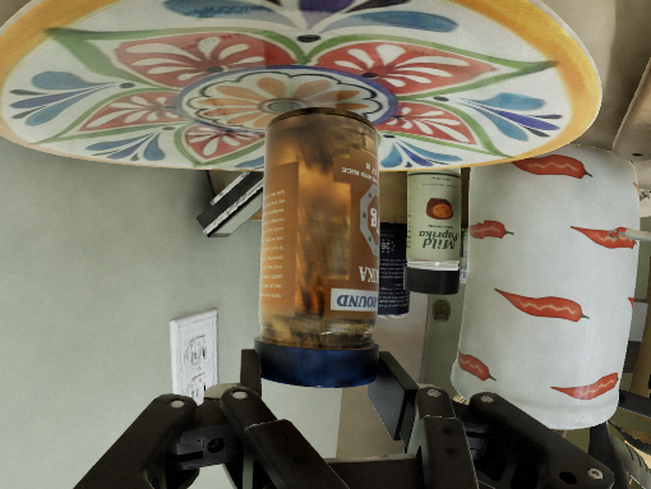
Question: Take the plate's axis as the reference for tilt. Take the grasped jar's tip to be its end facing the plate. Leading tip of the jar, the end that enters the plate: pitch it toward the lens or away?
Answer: Toward the lens
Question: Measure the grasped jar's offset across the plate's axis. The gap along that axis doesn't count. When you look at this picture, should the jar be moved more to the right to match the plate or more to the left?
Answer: left
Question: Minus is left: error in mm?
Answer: 15.5 mm
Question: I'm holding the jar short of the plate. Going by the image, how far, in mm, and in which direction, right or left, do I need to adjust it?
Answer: 15.5 mm, left
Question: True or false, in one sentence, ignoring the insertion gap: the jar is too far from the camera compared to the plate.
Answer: False, it is not too far from the camera.
